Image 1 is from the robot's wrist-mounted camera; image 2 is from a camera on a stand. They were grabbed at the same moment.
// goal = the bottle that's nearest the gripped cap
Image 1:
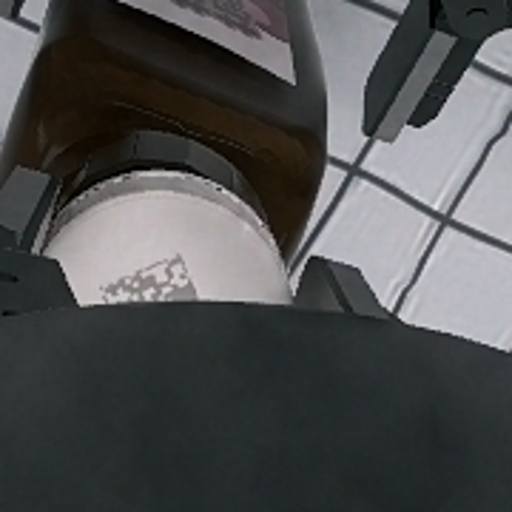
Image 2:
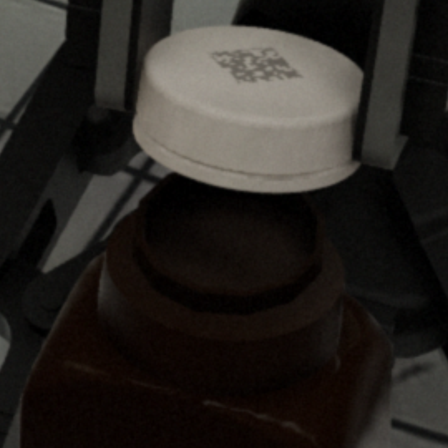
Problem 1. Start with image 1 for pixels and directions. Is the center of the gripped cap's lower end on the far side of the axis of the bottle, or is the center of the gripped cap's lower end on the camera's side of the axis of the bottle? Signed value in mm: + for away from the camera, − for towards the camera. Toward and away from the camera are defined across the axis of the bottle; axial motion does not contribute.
-2
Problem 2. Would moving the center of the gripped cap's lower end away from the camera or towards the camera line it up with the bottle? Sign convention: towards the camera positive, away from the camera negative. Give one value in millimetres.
-2
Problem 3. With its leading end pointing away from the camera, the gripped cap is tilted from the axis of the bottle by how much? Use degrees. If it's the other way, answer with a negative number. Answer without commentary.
17
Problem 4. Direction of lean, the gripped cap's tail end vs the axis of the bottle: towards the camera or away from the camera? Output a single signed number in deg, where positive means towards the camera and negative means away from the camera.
17
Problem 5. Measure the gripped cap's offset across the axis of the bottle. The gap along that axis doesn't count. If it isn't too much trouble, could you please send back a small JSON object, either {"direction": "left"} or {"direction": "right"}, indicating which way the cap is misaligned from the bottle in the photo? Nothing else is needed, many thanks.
{"direction": "right"}
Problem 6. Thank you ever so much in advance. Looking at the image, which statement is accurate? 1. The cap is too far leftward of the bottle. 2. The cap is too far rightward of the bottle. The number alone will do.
2
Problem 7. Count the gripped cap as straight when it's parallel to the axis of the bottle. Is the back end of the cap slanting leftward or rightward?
It slants rightward.
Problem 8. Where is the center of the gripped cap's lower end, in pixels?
(157, 299)
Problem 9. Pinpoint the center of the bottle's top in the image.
(151, 248)
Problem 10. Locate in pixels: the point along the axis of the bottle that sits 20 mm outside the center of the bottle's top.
(142, 317)
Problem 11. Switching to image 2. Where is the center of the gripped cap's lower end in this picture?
(247, 140)
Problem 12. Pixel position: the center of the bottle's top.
(230, 226)
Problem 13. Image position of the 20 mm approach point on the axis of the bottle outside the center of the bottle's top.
(235, 140)
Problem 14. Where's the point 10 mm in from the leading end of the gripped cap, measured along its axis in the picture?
(255, 86)
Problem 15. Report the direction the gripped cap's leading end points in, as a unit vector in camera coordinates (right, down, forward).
[-0.12, 0.90, 0.43]
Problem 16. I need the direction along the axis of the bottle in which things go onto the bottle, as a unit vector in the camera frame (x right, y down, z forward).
[-0.04, 0.73, 0.68]
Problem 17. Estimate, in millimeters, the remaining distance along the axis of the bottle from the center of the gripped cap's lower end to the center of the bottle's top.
18 mm
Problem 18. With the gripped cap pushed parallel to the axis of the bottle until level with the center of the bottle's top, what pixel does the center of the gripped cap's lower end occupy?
(242, 218)
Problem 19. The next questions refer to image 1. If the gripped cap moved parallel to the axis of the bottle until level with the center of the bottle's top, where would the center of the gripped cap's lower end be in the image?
(164, 238)
